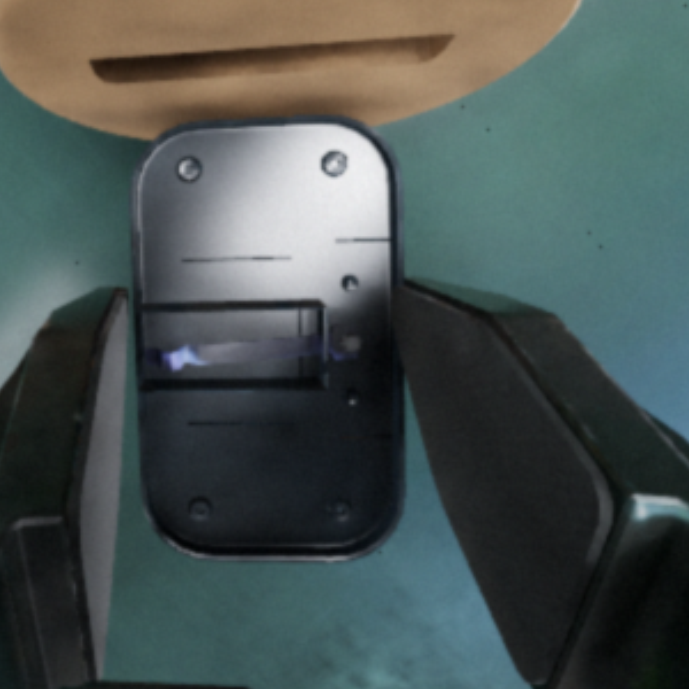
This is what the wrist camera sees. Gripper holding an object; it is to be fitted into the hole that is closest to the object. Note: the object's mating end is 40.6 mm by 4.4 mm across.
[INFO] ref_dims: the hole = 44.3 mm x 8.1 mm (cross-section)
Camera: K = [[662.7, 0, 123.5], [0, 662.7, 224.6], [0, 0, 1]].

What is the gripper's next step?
Tilt the object's back end 16° closer to the camera, pivoting on its leading end. Turn it 3° counterclockwise, as seen from its back end. Move the object 16 mm closer to the camera. Then guide it straight in.
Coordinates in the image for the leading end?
[260, 118]
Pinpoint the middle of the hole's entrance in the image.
[263, 61]
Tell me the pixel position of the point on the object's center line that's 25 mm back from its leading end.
[264, 281]
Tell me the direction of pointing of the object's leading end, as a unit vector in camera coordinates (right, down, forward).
[-0.04, -1.00, -0.08]
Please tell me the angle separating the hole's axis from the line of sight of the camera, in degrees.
65
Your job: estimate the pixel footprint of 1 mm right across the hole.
8.0
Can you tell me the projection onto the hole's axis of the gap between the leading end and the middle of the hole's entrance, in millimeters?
2
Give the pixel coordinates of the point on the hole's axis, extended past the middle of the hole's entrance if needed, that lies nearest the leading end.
[263, 74]
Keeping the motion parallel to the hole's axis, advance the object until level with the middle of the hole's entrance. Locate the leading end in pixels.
[259, 107]
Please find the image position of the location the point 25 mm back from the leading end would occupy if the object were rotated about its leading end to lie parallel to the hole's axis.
[267, 282]
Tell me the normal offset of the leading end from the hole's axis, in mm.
16
